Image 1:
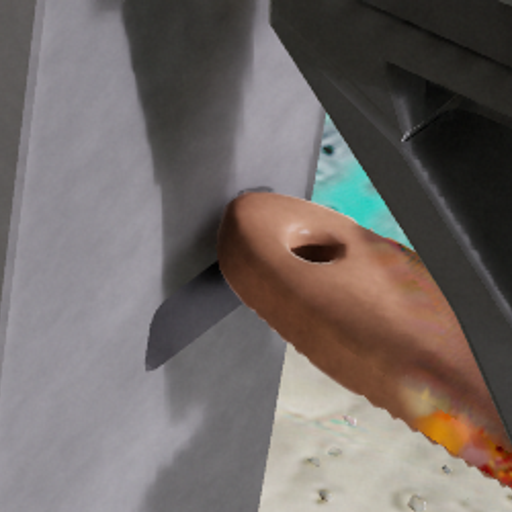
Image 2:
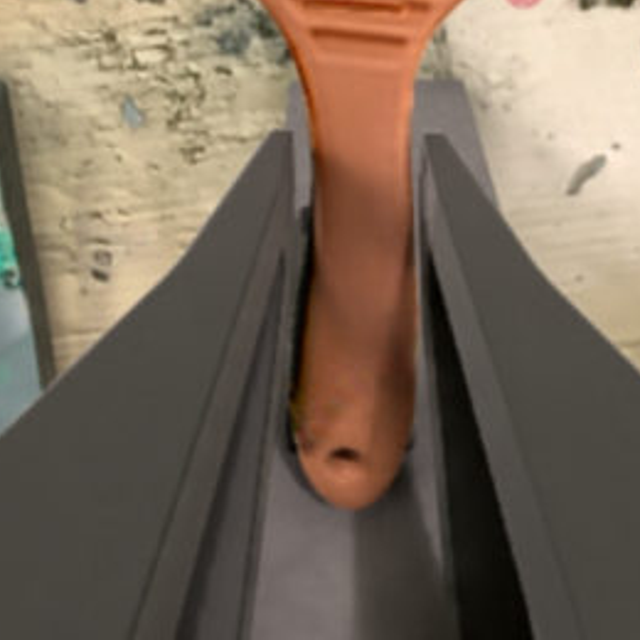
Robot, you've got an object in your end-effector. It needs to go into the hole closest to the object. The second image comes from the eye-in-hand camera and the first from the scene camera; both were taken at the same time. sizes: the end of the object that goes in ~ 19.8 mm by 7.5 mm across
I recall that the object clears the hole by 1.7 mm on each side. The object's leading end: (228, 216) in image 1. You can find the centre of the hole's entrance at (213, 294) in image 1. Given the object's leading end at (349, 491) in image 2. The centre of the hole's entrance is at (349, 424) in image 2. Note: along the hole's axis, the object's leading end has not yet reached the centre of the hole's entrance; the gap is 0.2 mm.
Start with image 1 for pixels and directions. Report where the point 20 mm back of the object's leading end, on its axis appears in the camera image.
(370, 309)
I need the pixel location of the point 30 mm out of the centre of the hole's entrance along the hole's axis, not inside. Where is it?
(425, 431)
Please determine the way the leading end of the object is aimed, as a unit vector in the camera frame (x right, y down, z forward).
[-0.79, -0.52, 0.33]
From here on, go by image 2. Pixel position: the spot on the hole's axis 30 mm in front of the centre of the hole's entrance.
(352, 295)
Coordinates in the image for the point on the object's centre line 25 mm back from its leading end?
(351, 378)
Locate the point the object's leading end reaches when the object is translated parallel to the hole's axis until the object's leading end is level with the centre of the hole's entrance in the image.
(349, 492)
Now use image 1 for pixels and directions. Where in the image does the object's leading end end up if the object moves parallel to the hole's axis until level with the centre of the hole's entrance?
(227, 215)
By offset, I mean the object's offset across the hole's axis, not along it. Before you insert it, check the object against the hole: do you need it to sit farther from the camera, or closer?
Farther
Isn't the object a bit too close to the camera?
Yes
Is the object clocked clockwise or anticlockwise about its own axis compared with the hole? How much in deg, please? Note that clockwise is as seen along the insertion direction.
8 degrees clockwise
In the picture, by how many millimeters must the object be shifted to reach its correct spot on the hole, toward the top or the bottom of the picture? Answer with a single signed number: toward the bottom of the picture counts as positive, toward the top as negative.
+8.2 mm
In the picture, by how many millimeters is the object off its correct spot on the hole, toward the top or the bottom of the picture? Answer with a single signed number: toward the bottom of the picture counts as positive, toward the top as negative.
-8.2 mm
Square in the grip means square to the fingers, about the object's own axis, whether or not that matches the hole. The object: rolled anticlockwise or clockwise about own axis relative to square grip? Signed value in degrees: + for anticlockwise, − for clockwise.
-6
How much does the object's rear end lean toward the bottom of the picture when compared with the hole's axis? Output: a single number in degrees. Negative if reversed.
+1
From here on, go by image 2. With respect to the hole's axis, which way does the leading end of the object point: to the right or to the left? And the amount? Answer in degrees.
0 degrees
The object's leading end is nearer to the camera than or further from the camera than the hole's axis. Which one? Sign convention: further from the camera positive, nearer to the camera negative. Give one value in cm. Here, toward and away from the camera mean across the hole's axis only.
-1.18
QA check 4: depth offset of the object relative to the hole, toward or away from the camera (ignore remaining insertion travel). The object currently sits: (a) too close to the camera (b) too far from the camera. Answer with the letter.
a
